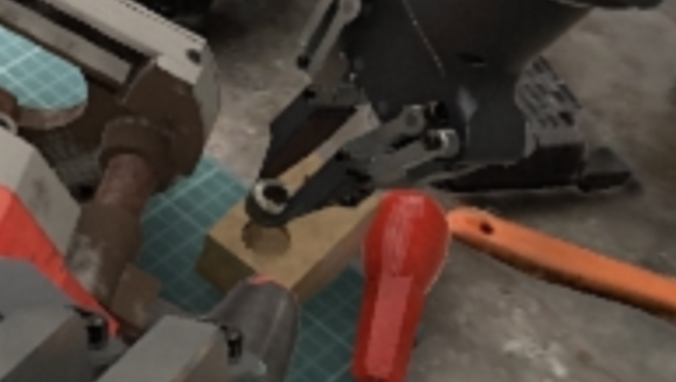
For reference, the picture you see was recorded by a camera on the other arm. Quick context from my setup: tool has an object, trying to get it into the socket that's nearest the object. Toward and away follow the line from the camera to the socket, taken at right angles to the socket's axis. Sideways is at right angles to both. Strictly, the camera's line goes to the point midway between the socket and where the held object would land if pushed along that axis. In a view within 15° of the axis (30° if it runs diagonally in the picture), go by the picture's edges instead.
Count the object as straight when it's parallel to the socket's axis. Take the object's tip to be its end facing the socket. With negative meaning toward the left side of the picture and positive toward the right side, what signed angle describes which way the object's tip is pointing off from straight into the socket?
-10°
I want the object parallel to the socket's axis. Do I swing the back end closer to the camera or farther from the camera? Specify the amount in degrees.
Hard to tell from this view: probably between 21 degrees closer and 11 degrees farther. I'd look again from closer, or from another side.
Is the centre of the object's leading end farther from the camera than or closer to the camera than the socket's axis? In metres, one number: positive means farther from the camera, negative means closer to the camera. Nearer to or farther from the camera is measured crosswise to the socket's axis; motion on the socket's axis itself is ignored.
-0.002
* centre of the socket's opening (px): (266, 236)
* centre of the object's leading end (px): (266, 209)
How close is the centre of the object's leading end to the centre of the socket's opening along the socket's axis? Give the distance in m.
Unclear at this size: roughly 0.000 to 0.062 m. A closer look would help.
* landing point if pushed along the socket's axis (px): (260, 238)
